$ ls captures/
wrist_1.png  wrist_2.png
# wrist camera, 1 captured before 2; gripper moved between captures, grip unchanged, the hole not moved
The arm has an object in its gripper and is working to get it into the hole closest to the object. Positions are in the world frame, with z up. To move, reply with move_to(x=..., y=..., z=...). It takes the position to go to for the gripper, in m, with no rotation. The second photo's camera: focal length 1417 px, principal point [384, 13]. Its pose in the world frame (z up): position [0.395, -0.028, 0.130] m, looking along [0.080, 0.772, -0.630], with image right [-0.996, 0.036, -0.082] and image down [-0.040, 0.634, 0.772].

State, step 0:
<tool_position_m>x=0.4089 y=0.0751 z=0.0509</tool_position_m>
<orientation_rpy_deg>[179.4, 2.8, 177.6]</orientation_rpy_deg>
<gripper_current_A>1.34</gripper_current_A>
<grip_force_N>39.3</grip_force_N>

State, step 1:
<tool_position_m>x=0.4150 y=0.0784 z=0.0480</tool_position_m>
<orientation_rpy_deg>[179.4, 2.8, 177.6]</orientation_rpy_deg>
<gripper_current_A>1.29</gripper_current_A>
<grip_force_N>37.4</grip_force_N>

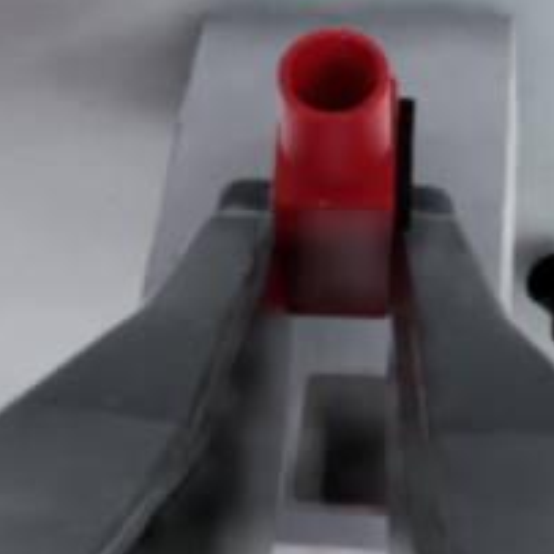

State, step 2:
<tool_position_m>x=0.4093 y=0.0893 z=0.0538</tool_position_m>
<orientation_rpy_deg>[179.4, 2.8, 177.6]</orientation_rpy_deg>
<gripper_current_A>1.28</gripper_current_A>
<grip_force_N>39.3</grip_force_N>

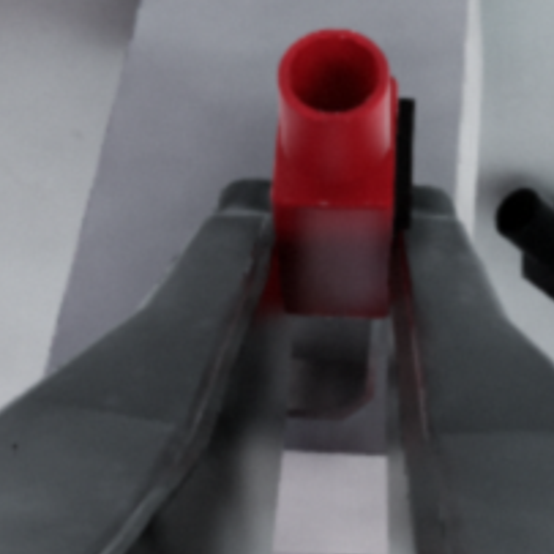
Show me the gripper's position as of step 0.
x=0.4089 y=0.0751 z=0.0509

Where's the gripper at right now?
x=0.4093 y=0.0893 z=0.0538

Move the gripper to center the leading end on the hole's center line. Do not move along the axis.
move_to(x=0.4152, y=0.0896, z=0.0560)
